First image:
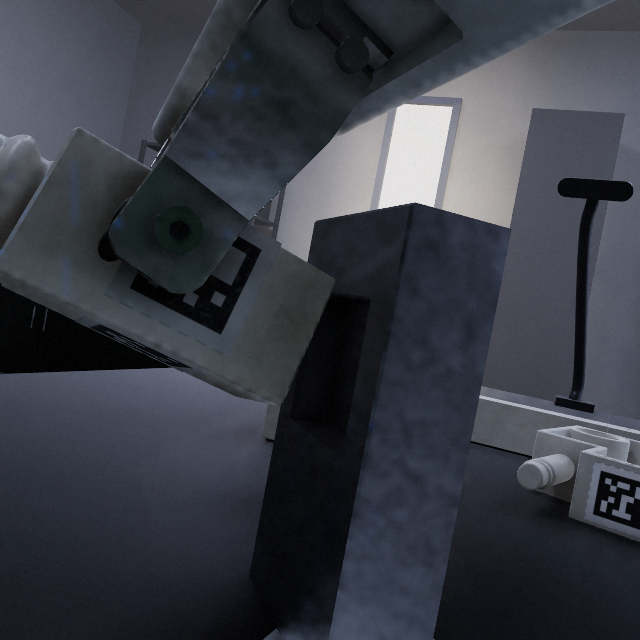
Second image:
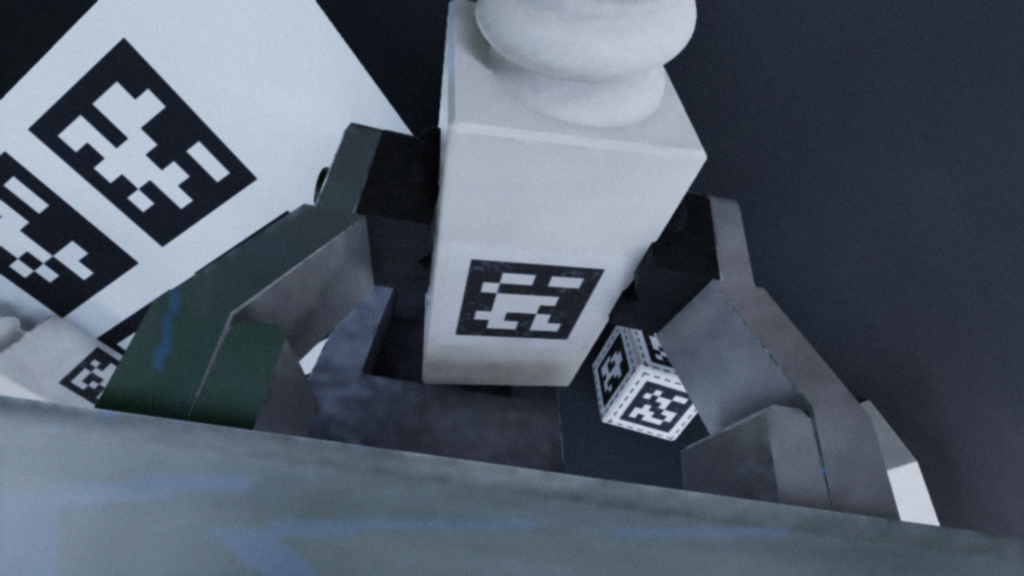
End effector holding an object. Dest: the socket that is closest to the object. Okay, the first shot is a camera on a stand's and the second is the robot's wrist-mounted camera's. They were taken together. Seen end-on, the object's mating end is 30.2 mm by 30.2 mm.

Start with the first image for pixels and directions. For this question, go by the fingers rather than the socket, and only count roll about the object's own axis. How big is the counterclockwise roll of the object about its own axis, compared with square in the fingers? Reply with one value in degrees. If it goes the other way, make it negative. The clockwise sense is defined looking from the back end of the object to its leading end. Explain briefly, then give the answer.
Across its leading end, its midline runs from (257, 402) to (310, 286)
Square in the fingers, that would run from (254, 400) to (313, 286)
So it's rolled about 9° counterclockwise
Answer: 9

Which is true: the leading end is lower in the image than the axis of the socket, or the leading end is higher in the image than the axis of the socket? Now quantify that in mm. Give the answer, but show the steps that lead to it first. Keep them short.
Leading end at (284, 342), socket at (325, 364)
Gap along the axis ≈ 7.5 mm
Pushed straight in, it lands at (314, 347)
Its miss has a component of 15.1 px up in the image
Scale that way ≈ 4.33 px/mm
Offset = 15.1 / 4.33 = 3.5 mm
Answer: 3.5 mm higher

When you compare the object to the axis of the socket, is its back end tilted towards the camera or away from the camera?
Towards

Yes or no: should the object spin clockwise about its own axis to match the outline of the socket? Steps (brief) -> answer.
Across its leading end, its midline runs from (257, 402) to (310, 286)
Matched to the socket, that would run from (254, 400) to (313, 286)
So it's rolled about 9° counterclockwise
Answer: Yes

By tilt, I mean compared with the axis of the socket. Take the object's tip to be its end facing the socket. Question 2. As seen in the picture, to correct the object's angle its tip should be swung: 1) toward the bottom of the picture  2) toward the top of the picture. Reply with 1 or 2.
2

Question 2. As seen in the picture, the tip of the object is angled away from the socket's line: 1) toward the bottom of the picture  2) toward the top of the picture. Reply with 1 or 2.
1

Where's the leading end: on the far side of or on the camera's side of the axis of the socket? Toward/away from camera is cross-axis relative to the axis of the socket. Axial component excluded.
Far side

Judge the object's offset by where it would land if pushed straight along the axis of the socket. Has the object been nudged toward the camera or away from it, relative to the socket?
Away from it
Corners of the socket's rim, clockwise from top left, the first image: (313, 290), (371, 296), (341, 457), (289, 418)
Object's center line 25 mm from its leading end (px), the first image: (189, 292)
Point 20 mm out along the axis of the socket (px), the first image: (240, 351)
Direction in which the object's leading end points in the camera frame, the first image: [0.81, 0.45, 0.36]
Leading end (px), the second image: (493, 323)
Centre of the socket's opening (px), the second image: (450, 335)
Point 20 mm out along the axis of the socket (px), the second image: (463, 262)
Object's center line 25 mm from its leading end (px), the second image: (515, 247)
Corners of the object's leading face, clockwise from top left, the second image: (426, 266), (551, 274), (569, 388), (421, 385)
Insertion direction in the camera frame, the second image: [-0.20, 0.81, 0.55]
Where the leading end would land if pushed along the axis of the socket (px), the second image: (487, 349)

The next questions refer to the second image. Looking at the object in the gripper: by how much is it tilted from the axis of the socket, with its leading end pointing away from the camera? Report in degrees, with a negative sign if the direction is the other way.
18

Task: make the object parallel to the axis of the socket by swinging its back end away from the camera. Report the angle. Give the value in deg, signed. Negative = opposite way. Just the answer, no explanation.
18
